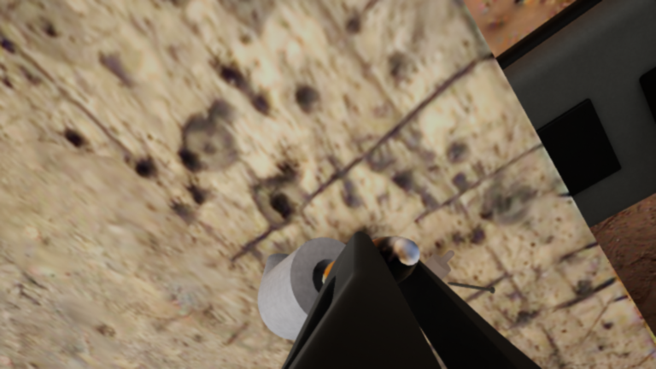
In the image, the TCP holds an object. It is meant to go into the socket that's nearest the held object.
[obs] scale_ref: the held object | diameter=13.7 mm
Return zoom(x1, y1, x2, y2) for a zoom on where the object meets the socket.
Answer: zoom(260, 189, 440, 369)
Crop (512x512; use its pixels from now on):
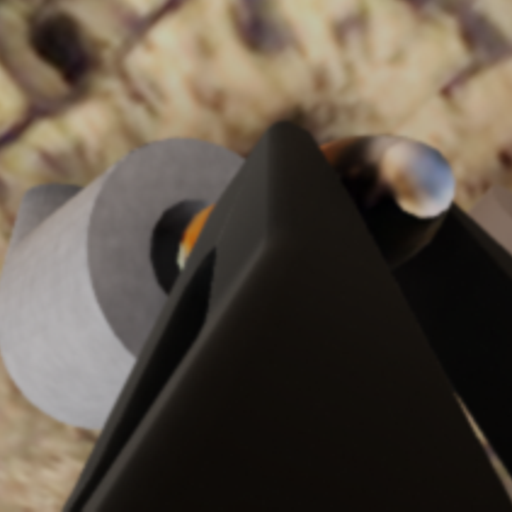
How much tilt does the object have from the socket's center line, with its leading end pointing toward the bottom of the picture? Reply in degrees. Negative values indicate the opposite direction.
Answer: -2
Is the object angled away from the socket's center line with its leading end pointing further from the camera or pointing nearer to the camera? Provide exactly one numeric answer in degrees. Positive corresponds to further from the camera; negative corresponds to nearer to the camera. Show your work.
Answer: Leading end at (229, 258)
30 mm back along its center line: (332, 219)
If it were straight, that would be at (379, 181)
The difference has a component of 53.6 px nearer to the camera
At about 7.69 px/mm, that's 53.6 / 7.69 = 7.0 mm
Its tail end leans asin(7.0 / 30) = 13° that way, so its leading end points further from the camera
So: 13
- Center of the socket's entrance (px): (202, 256)
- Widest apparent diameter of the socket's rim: 121 px
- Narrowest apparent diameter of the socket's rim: 98 px
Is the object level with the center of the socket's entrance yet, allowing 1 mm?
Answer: No
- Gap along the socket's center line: 5.5 mm
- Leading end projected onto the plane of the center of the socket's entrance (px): (207, 269)
